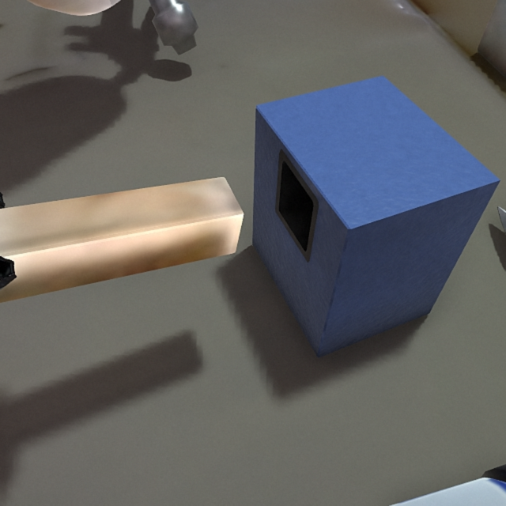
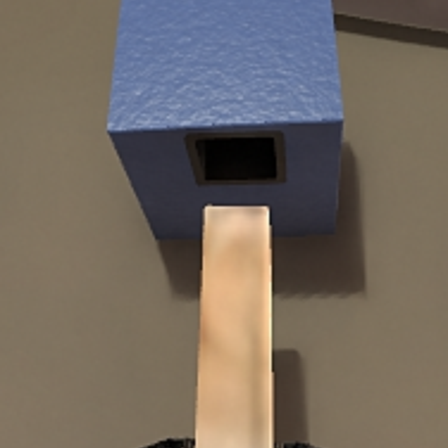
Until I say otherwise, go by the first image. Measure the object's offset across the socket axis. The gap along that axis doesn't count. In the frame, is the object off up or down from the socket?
up

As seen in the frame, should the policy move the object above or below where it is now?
Below

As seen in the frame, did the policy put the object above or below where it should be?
Above

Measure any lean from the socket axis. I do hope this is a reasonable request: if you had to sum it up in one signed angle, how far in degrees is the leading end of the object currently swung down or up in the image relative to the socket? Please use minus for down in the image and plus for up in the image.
-5.3°

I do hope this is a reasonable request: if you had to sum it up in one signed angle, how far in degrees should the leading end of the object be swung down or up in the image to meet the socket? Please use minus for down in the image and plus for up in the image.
+5.3°

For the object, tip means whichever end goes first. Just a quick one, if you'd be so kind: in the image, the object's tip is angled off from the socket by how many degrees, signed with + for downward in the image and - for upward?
+5.3°

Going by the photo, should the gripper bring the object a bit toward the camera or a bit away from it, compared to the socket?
A bit away from the camera, 4.9 mm.

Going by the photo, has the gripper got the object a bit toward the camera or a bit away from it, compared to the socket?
A bit toward the camera, 4.9 mm.

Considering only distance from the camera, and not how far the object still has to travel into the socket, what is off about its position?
It is too close to the camera

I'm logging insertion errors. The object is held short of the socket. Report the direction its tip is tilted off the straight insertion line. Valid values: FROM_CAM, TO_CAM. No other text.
FROM_CAM

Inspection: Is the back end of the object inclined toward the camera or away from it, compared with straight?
The back end is inclined 6.1° toward the camera.

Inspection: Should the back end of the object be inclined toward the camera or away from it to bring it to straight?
The back end should be inclined 6.1° away from the camera.

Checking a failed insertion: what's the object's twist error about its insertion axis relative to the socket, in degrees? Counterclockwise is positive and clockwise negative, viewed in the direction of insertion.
-3.1°

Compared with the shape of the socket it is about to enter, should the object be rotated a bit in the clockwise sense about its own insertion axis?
No
